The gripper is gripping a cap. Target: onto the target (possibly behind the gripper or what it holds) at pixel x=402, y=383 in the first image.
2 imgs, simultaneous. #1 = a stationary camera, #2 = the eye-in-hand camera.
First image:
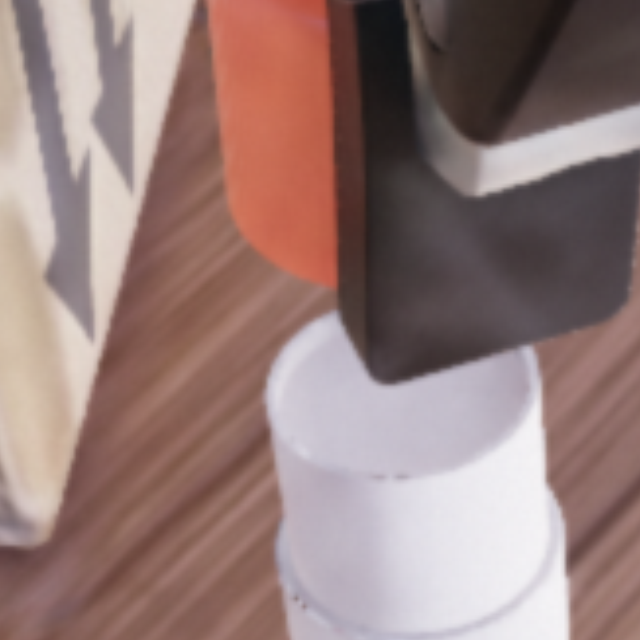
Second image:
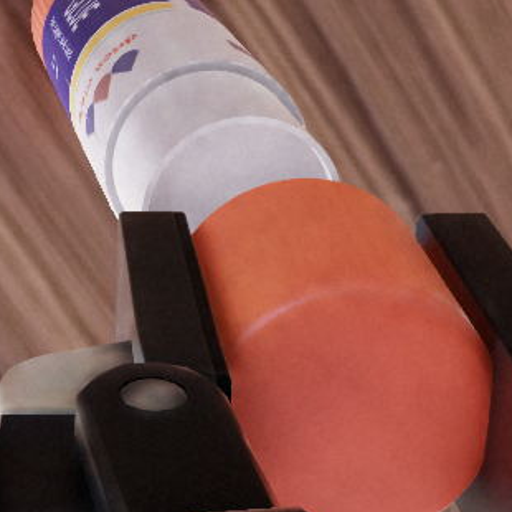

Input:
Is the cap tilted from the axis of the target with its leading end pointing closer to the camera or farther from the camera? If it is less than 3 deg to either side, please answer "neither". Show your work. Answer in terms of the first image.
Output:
Leading end at [393, 179]
10 mm back along its center line: [389, 80]
If it were straight, that would be at [382, 75]
The difference has a component of 5.1 px closer to the camera
At about 7.7 px/mm, that's 5.1 / 7.7 = 0.7 mm
Its rear end leans asin(0.7 / 10) = 4° that way, so its leading end points farther from the camera
Final answer: farther
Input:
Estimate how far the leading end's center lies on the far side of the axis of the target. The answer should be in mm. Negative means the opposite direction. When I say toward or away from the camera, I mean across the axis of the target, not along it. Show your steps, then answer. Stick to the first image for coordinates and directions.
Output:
The first image: leading end at [393, 179], target at [402, 383]
The second image: leading end at [297, 298], target at [242, 214]
Let g be the gap along the axis, d the offset away from the first image's camera, and s the offset to the right in the first image
s ≈ 1.2 mm
In the first image it looks 16.2 mm out along the axis: 0.74 g + 0.68 d = 16.2
In the second image it looks -0.3 mm across the axis (right is positive): 0.62 d - 0.79 s = -0.3
Solving: g = 20.9 mm, d = 1.0 mm
Final answer: 1.0
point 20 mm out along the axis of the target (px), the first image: [381, 199]
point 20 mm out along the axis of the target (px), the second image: [289, 282]
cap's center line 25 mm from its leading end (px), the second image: [352, 418]
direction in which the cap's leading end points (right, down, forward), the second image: [-0.01, -0.32, 0.95]
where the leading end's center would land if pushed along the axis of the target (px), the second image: [247, 225]
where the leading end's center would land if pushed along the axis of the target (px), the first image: [414, 373]
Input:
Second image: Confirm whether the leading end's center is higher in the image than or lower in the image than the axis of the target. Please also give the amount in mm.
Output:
lower, 1.4 mm
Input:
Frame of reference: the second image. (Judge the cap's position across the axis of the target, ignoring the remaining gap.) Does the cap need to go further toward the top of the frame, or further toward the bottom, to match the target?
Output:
Further toward the top
